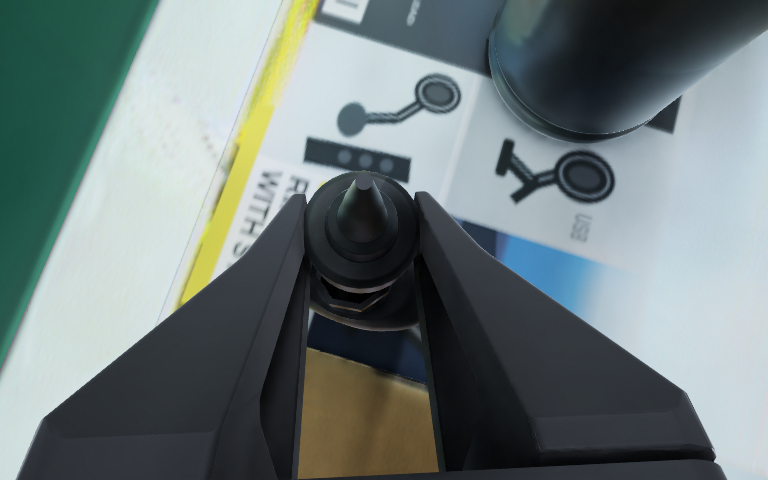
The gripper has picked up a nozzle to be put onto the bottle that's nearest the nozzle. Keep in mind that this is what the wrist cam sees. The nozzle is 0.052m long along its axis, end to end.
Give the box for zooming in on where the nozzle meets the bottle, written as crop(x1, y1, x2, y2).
crop(210, 100, 480, 370)
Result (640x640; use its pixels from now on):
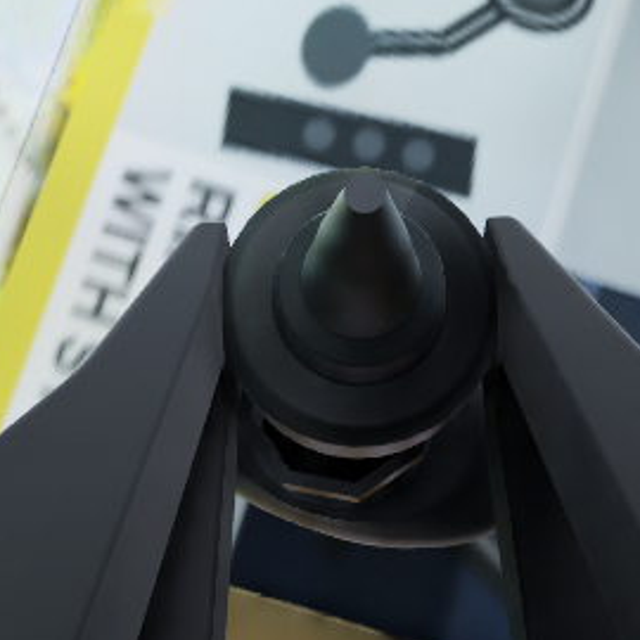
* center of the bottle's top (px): [337, 396]
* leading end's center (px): [359, 330]
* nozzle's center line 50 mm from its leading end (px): [364, 202]
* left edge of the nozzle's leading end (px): [230, 329]
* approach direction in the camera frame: [-0.04, 0.17, 0.98]
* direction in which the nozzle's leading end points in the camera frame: [-0.05, 0.16, 0.99]

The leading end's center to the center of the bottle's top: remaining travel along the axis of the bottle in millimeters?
Can't tell exactly from nearly end-on: probably 0 to 9 mm. A side view would settle it.
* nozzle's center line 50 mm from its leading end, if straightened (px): [355, 194]
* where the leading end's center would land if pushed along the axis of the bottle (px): [359, 334]

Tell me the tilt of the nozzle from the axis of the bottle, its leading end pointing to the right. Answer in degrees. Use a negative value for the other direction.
-1

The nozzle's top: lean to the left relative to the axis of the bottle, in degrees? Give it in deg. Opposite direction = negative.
-1

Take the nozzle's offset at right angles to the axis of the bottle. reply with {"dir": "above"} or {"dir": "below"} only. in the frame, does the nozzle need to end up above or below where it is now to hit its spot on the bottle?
{"dir": "below"}

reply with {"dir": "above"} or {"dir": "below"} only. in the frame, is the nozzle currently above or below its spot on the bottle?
{"dir": "above"}

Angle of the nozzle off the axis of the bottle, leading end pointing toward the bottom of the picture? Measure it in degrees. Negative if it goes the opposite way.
-1
